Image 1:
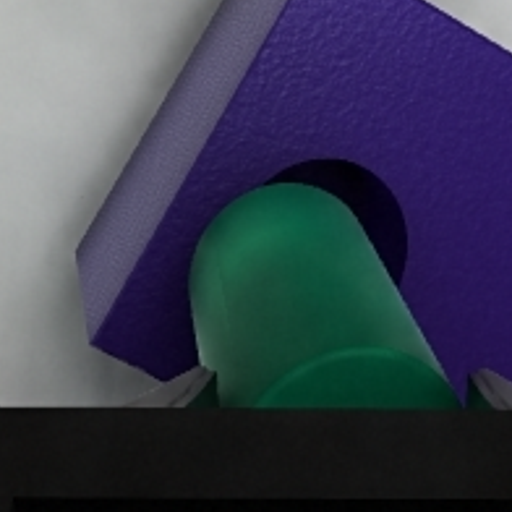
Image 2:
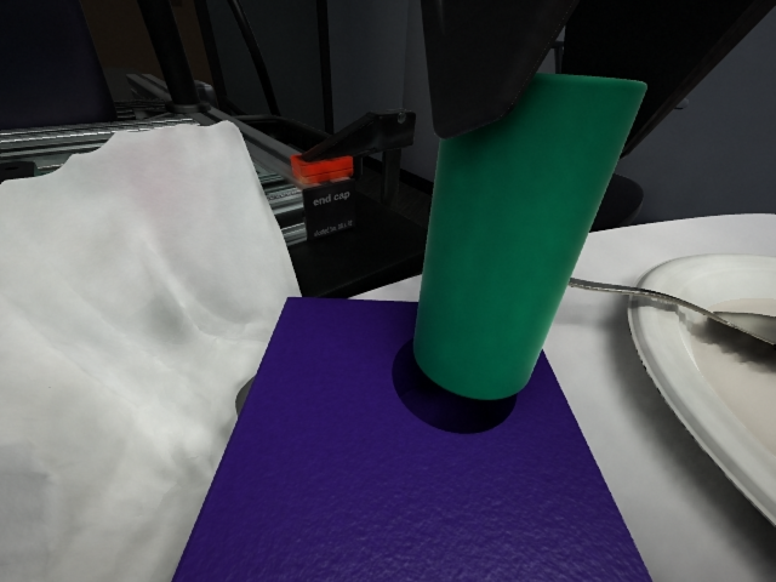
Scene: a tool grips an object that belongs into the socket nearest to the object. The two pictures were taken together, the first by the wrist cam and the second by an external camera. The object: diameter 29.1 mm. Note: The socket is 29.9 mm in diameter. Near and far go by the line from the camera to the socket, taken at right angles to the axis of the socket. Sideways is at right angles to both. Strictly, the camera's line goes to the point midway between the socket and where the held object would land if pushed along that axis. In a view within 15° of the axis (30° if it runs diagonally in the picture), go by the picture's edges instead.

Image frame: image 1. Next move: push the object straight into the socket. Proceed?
No. Swing the object's rear end 4° right and 4° up in the image, pivoting on its leading end. Shift the object 6.7 mm right and 2.1 mm up in the image. Then slide it straight in.
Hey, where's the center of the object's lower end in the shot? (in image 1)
[280, 273]
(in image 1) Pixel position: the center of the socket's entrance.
[319, 253]
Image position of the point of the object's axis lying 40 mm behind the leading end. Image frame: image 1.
[324, 398]
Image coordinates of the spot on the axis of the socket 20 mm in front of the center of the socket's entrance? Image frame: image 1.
[351, 294]
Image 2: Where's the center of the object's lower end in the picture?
[470, 354]
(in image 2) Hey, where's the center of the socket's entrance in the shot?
[453, 374]
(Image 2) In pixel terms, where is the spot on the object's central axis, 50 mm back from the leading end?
[526, 135]
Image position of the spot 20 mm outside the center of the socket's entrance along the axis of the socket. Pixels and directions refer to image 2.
[469, 311]
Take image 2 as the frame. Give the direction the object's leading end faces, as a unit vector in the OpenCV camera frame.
[-0.06, 0.85, 0.53]
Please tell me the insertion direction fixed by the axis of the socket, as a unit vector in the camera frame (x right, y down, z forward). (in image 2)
[-0.04, 0.79, 0.61]
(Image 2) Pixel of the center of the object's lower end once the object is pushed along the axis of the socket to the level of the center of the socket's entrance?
[468, 358]
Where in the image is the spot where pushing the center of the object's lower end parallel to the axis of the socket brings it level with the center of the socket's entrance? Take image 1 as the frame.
[278, 270]
